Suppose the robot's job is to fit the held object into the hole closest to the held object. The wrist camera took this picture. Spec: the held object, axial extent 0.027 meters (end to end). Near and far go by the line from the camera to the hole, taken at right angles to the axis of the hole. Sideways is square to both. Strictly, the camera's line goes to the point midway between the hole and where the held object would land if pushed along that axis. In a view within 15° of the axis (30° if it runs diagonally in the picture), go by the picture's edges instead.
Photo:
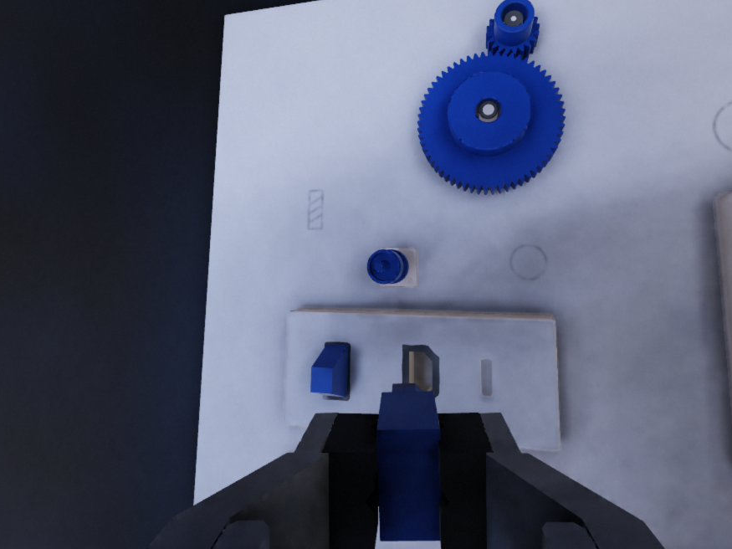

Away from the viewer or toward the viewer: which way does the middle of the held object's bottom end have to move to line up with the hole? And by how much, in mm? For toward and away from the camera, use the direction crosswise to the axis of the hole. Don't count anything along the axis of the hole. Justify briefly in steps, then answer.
Leading end at (408, 415), hole at (420, 374)
Gap along the axis ≈ 58.4 mm
Pushed straight in, it lands at (436, 360)
Its miss has a component of 20.3 px toward the viewer
Scale that way ≈ 2.39 px/mm
Offset = 20.3 / 2.39 = 8.5 mm
So: away, 8.5 mm

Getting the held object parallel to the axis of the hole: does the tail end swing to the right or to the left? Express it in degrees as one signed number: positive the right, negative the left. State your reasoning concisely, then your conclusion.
Leading end at (408, 415)
20 mm back along its center line: (408, 462)
If it were straight, that would be at (389, 451)
The difference has a component of 21.9 px to the right
At about 5.03 px/mm, that's 21.9 / 5.03 = 4.4 mm
Its tail end leans asin(4.4 / 20) = 13° that way, so its leading end points to the left
So: -13
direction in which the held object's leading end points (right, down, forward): [0.01, 0.01, 1.00]
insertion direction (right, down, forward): [0.21, 0.11, 0.97]
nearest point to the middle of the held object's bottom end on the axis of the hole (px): (383, 436)
